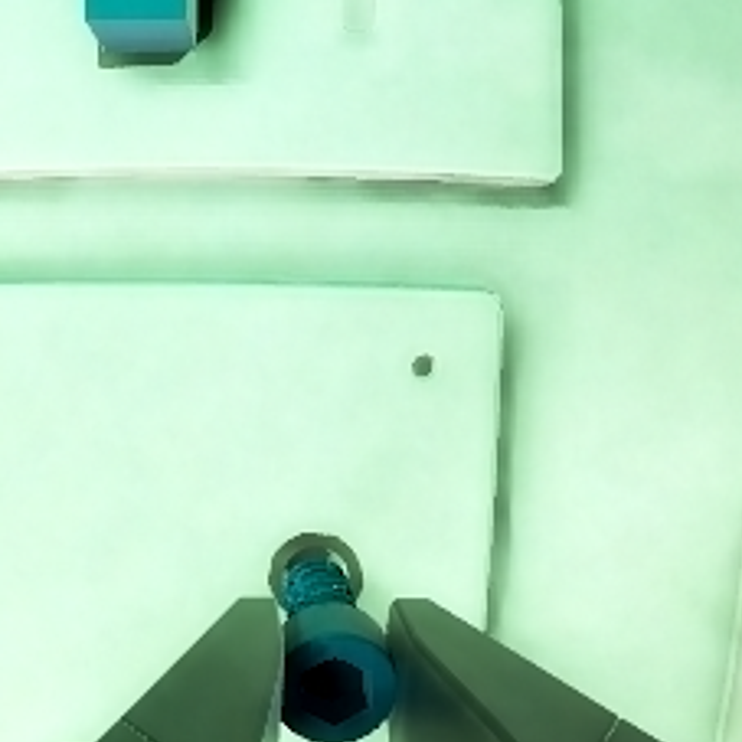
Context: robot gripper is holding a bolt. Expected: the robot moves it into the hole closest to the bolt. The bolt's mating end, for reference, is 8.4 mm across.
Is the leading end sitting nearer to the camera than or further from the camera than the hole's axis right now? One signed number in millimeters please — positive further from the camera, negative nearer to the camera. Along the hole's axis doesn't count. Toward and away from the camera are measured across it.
-2.2

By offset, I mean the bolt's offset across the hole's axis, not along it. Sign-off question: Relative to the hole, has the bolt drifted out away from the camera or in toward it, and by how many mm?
In toward the camera, 2.2 mm

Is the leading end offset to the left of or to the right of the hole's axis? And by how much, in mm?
Left, 0.1 mm

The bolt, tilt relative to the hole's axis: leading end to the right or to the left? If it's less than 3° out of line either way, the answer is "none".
none

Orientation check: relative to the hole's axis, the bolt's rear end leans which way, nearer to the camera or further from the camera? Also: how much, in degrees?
Further, 6°

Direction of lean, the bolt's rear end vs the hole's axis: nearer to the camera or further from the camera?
Further
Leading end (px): (315, 587)
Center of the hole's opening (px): (315, 577)
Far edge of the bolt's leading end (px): (319, 618)
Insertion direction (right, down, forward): [0.06, -0.18, 0.98]
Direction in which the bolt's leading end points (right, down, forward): [0.03, -0.29, 0.96]
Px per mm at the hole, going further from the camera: 7.1
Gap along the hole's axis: 12.2 mm
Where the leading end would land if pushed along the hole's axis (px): (313, 562)
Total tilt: 6°
